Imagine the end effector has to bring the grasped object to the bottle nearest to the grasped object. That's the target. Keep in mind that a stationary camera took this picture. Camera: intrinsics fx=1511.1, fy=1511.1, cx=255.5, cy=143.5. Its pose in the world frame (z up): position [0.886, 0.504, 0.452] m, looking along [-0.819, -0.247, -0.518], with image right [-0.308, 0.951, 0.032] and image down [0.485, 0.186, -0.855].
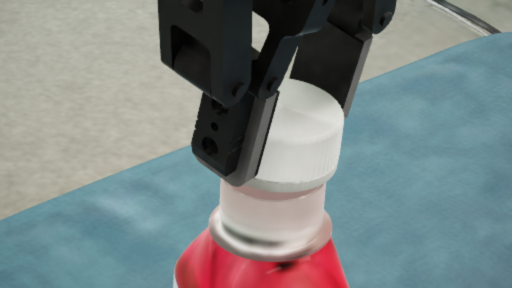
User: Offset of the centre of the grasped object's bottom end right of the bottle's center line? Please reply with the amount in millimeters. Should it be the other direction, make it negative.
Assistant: 0.2

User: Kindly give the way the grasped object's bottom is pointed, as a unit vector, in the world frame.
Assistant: [-0.02, -0.08, -1.00]

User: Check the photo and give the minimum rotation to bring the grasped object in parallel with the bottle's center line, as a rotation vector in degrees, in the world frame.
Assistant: [4, -1, 0]

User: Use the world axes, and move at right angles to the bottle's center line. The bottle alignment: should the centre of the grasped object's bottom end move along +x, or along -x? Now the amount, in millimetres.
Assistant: 4.3 mm +x

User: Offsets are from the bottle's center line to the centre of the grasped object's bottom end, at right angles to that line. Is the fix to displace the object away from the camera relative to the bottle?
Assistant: No

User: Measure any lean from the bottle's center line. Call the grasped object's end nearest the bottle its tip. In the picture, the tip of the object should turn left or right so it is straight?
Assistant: right

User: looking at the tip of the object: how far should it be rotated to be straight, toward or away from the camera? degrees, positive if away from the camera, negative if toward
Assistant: -2°

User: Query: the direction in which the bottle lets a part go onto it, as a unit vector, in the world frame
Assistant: [0.00, 0.00, -1.00]

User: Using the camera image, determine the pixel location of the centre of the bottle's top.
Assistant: [273, 173]

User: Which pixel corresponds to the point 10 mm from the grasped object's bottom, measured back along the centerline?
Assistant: [278, 131]

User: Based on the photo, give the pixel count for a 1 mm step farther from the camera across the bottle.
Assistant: 1.6

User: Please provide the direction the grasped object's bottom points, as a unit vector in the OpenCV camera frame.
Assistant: [-0.10, 0.83, 0.55]

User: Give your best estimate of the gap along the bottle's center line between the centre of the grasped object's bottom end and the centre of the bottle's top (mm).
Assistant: 3.5

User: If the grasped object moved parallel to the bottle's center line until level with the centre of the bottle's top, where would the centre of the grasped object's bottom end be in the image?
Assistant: [274, 166]

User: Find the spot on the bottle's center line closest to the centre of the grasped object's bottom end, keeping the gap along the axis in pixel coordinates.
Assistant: [274, 164]
